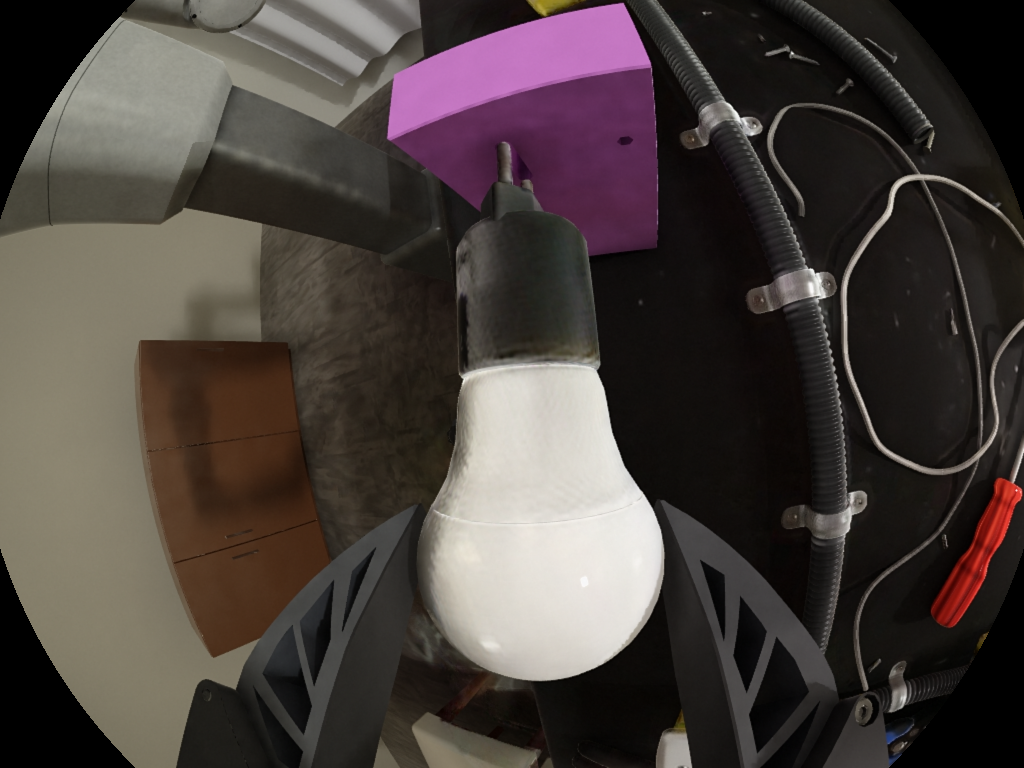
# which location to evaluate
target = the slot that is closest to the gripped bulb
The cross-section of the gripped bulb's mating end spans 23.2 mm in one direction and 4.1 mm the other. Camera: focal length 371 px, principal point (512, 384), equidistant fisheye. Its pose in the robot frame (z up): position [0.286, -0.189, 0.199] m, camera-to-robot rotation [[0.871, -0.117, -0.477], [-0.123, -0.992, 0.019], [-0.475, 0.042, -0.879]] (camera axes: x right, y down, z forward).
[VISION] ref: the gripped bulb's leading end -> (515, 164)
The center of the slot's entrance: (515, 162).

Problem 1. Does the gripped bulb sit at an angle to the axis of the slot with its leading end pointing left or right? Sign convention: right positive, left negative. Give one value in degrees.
0

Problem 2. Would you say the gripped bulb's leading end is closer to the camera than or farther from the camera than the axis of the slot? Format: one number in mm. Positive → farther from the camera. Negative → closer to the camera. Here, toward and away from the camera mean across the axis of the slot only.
-2.8

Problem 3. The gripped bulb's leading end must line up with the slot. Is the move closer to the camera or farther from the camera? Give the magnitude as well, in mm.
farther, 2.8 mm

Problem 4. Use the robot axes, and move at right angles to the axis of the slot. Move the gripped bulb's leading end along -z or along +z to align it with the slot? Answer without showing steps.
-z

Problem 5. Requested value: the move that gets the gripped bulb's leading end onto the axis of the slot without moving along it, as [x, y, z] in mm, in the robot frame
[-1.1, 0.1, -2.5]

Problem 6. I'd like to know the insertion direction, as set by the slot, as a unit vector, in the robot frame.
[0.06, 1.00, 0.00]

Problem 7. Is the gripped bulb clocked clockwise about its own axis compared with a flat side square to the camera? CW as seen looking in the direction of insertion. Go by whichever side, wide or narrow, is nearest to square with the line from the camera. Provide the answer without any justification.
no

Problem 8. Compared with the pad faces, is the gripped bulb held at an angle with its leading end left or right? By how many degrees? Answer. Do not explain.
left, 2°

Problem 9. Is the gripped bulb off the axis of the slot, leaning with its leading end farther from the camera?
yes

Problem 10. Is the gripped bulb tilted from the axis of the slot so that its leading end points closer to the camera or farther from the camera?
farther

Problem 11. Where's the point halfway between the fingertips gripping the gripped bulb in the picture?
(538, 529)

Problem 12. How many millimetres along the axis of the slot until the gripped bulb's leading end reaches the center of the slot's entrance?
2.7 mm

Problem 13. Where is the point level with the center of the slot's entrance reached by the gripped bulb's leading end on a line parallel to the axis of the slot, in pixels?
(514, 157)

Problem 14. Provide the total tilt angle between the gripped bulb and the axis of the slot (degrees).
8°
